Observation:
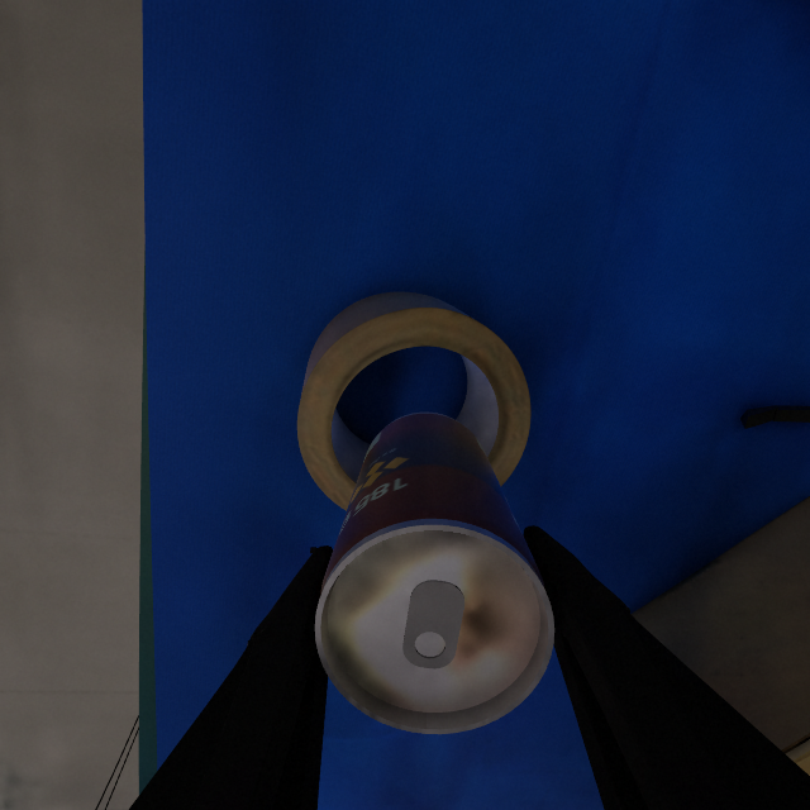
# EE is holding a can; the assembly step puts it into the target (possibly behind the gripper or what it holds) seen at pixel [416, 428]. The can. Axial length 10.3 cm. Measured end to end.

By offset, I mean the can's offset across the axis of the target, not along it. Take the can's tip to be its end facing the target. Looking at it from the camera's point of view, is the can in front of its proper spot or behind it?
behind
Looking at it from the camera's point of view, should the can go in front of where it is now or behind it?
front
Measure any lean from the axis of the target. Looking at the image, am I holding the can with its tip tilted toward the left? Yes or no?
No
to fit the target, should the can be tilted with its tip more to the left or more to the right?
left
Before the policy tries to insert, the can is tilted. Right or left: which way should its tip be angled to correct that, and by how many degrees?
Left, 6 degrees
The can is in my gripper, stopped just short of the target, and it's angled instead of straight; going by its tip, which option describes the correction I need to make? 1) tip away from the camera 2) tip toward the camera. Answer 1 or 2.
2
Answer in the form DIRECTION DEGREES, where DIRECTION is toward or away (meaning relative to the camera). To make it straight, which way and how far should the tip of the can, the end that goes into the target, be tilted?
toward 12
